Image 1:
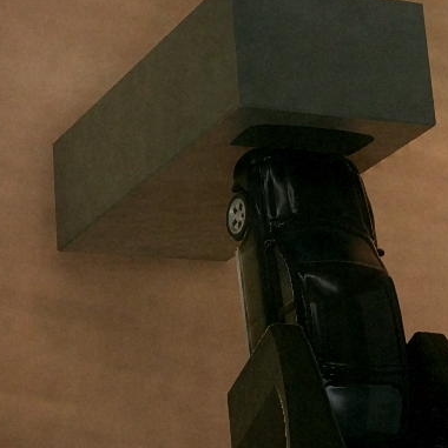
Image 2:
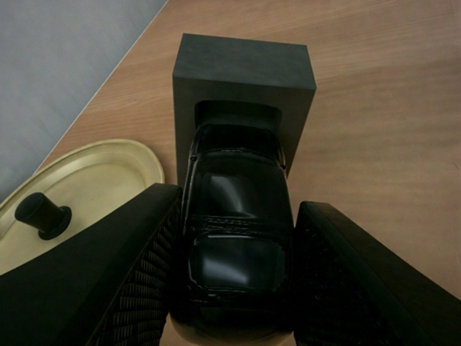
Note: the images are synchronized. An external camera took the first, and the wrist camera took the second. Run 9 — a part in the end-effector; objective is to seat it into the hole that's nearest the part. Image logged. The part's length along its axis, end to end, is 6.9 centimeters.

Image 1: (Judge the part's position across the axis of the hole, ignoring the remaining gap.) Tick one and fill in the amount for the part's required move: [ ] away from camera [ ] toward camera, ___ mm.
Toward camera, 4.7 mm
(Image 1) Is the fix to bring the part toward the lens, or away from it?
Toward the lens, 4.7 mm.
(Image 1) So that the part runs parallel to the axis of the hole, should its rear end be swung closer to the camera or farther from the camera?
Farther
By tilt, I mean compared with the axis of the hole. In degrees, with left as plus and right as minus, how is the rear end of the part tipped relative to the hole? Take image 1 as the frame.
-3°
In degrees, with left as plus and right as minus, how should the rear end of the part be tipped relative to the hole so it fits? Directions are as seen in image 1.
+3°
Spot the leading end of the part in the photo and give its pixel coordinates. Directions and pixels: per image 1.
[294, 151]
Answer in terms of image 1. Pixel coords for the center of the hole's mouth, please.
[304, 139]
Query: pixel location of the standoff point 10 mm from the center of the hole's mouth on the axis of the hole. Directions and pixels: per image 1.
[309, 186]
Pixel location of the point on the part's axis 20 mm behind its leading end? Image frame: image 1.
[306, 243]
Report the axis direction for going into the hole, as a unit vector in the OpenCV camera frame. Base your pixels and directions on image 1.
[-0.09, -0.95, 0.31]
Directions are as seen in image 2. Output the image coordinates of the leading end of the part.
[236, 132]
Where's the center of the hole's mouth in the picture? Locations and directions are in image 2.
[237, 118]
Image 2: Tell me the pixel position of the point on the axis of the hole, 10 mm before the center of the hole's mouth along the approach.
[237, 139]
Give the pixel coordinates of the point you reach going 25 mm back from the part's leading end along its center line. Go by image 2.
[235, 183]
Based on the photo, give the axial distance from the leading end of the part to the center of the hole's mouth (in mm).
0.8
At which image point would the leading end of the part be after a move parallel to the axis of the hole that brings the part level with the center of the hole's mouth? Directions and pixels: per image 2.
[236, 130]
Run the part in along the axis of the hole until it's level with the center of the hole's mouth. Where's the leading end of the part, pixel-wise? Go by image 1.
[293, 148]
